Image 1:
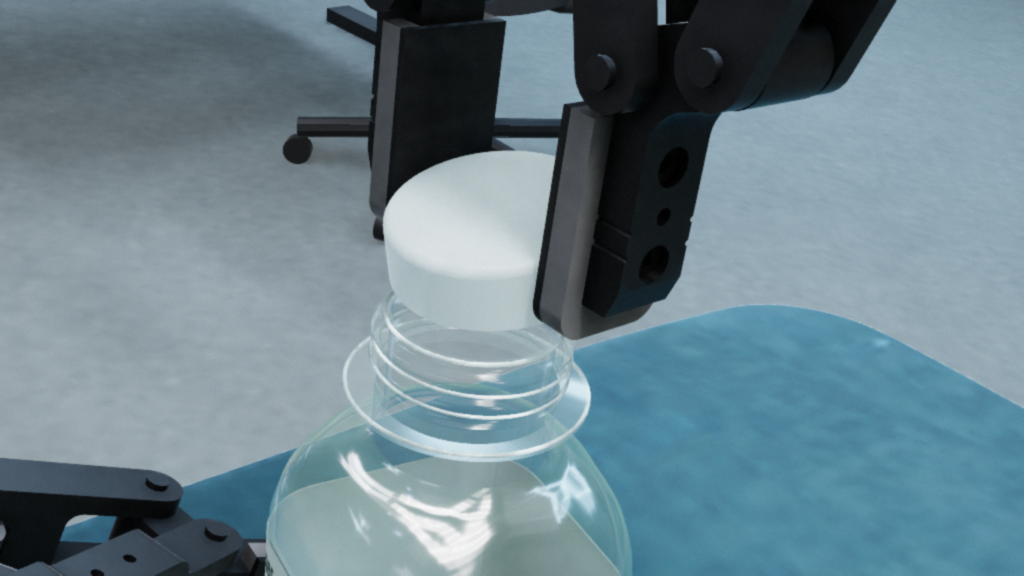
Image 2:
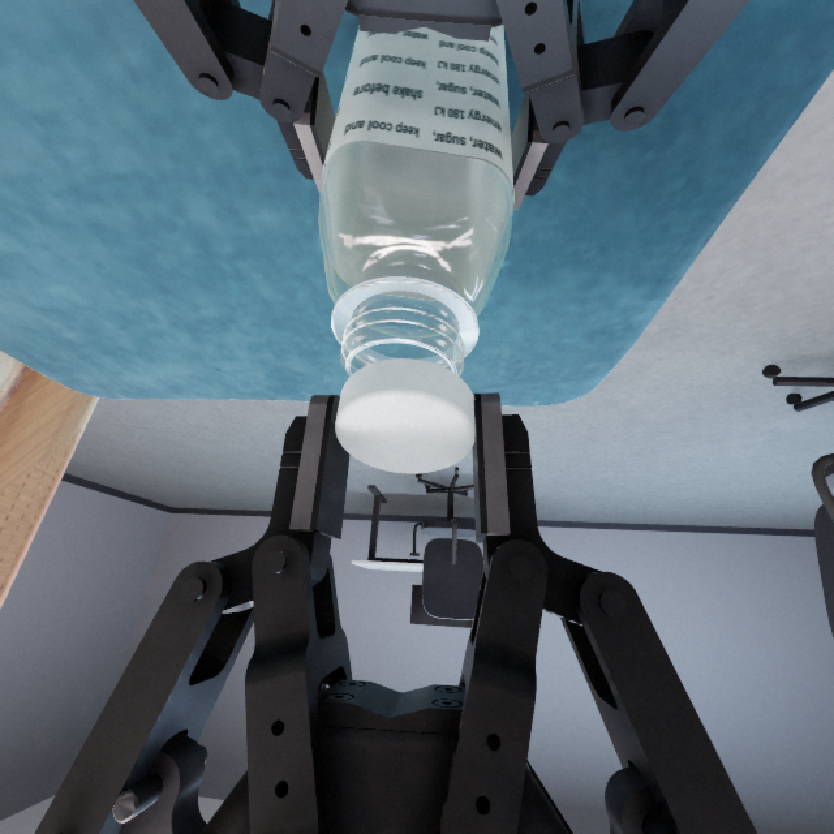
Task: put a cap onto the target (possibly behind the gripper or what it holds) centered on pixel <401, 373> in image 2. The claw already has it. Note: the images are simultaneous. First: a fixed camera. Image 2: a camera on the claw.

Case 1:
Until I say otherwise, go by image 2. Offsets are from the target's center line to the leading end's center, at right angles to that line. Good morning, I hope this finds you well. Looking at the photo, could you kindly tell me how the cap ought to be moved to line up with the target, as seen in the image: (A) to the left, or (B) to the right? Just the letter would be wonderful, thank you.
A
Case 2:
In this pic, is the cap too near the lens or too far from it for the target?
Too far
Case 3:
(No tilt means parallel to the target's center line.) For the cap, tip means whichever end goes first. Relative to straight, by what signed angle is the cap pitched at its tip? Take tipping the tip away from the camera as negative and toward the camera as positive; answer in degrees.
-13.2°
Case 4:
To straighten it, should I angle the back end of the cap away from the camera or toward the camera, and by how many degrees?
Away from the camera, 13.2 degrees
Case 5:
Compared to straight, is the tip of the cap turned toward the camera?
No
